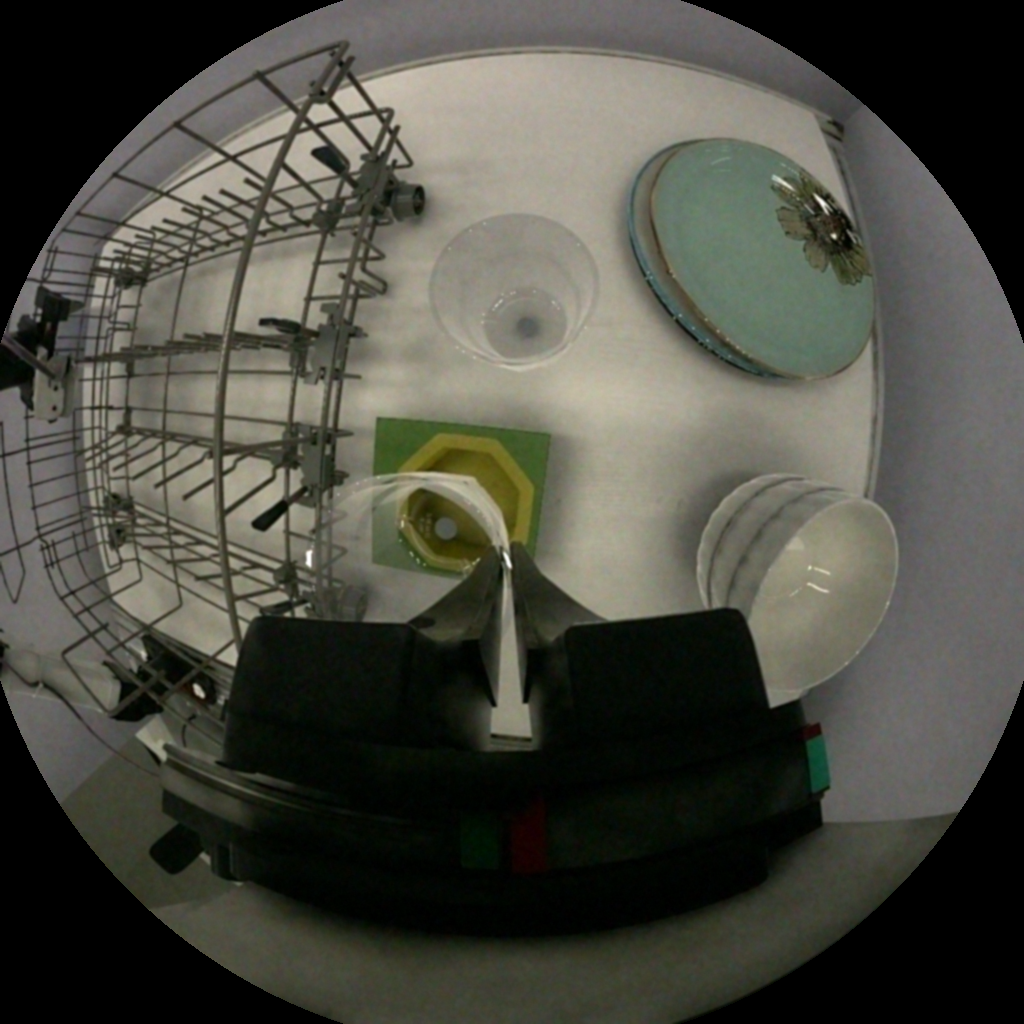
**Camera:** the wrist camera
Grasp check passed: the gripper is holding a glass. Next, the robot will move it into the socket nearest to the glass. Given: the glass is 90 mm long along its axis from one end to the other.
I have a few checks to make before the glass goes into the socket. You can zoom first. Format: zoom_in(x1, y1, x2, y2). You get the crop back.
zoom_in(310, 430, 560, 680)
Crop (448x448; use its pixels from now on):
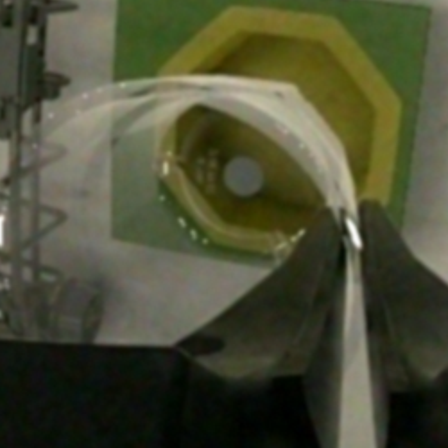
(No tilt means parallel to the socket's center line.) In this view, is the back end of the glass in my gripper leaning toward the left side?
No
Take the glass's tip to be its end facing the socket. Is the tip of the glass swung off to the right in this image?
No.
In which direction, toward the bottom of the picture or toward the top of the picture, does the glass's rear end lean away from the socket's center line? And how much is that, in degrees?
Up, 1°
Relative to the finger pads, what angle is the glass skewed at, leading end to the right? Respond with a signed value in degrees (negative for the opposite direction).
2
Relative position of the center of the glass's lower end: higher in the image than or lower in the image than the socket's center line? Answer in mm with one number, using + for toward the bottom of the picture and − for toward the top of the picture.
9.9
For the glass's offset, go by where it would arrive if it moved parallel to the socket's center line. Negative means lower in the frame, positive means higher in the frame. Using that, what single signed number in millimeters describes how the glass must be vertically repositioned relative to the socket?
+9.9 mm
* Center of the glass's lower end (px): (247, 171)
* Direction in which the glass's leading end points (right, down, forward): [0.03, -0.22, 0.97]
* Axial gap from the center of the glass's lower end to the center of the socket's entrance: 9.1 mm
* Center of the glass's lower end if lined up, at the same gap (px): (263, 142)
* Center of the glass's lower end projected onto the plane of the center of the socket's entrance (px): (254, 164)
